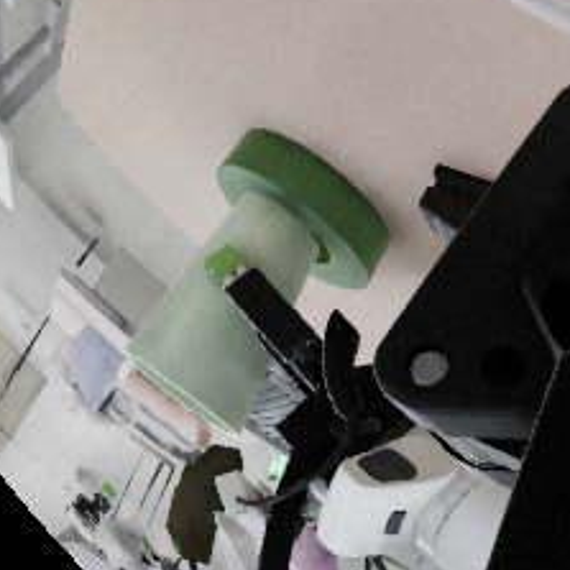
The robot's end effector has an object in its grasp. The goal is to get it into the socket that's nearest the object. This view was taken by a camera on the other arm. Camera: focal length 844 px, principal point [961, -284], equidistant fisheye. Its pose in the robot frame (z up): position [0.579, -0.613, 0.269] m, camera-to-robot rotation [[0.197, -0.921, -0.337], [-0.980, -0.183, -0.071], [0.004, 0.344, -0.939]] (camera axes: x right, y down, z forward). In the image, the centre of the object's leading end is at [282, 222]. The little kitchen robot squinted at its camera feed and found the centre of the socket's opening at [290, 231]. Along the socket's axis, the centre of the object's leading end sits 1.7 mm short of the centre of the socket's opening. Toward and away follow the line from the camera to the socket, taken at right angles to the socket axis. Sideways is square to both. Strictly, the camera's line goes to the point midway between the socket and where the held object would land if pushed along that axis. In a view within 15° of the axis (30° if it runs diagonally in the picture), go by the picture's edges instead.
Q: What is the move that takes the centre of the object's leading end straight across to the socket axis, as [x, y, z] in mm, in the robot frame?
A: [-13.1, -0.8, 0.0]
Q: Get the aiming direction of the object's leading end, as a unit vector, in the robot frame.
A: [0.02, 0.00, -1.00]
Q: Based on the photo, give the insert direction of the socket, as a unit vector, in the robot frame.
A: [0.00, 0.00, -1.00]
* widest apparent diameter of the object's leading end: 94 px
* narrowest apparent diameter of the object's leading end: 26 px
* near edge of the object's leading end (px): [289, 211]
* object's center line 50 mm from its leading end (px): [250, 274]
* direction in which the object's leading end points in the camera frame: [0.00, -0.36, 0.93]
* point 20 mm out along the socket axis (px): [277, 251]
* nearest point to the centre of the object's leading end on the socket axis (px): [288, 233]
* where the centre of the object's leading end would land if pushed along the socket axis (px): [283, 221]
